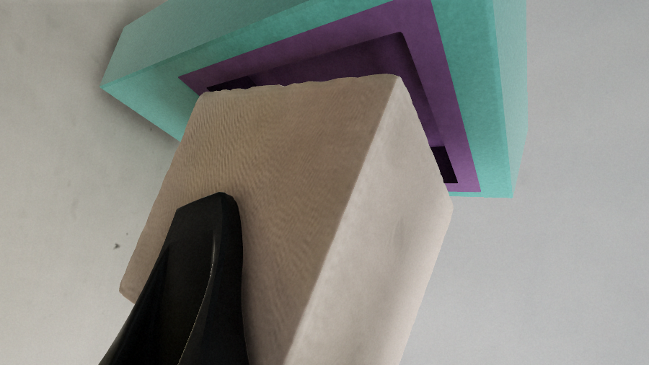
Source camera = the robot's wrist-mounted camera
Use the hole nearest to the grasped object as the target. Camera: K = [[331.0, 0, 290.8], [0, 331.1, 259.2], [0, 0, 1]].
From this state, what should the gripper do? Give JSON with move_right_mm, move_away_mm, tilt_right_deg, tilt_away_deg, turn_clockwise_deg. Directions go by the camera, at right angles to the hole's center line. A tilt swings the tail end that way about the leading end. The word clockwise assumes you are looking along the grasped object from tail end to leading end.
{"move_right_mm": -0.7, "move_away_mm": 5.9, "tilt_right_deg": 4, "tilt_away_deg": -4, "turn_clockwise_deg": -1}
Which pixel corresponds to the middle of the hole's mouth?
[338, 137]
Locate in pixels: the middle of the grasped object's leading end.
[335, 151]
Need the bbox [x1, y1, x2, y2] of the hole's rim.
[204, 31, 458, 183]
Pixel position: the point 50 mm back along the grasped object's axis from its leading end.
[290, 269]
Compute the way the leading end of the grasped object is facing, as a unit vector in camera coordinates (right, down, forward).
[0.36, -0.93, 0.07]
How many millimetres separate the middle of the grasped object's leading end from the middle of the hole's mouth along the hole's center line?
9.4 mm
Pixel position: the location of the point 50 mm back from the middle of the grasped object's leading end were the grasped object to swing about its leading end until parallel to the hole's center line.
[299, 271]
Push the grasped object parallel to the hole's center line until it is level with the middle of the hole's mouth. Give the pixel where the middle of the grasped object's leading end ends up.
[341, 130]
